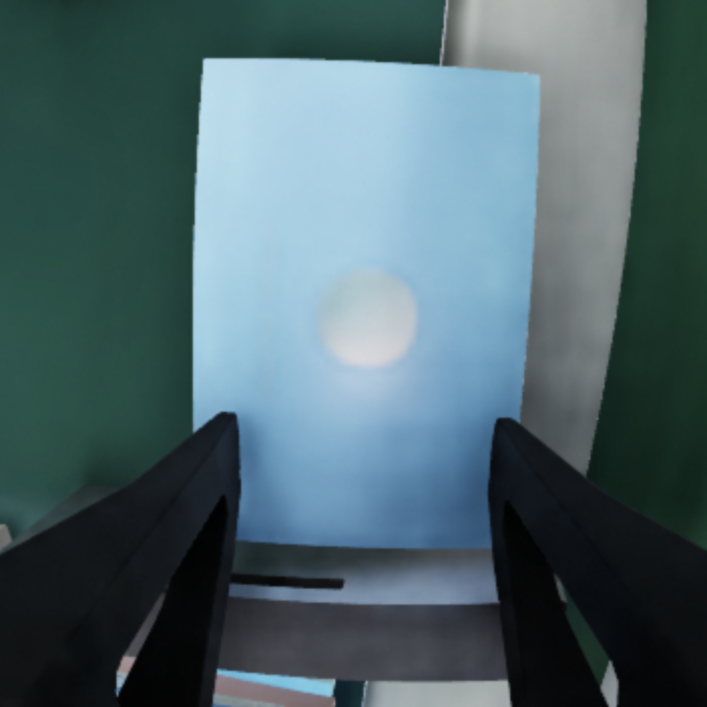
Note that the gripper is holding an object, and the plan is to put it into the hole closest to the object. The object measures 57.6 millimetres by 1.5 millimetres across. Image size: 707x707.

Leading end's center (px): (351, 546)
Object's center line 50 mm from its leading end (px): (362, 276)
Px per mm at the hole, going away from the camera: 2.6
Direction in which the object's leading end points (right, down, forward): [-0.05, 0.99, 0.10]
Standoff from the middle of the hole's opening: 3.9 mm
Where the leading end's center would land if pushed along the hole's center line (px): (352, 563)
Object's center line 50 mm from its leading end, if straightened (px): (337, 276)
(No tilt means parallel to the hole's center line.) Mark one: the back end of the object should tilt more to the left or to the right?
left
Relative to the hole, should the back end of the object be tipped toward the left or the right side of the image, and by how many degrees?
Toward the left side, 5 degrees
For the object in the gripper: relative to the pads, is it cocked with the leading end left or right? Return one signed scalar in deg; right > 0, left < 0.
-1
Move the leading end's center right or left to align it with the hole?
Left
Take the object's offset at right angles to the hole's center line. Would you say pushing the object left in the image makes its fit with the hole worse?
No
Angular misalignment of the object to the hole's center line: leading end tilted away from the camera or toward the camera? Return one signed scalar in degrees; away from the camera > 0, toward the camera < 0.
+1
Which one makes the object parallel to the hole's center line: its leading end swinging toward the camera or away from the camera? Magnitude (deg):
Toward, 1°
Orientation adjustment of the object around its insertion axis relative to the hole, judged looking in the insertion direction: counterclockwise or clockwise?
clockwise
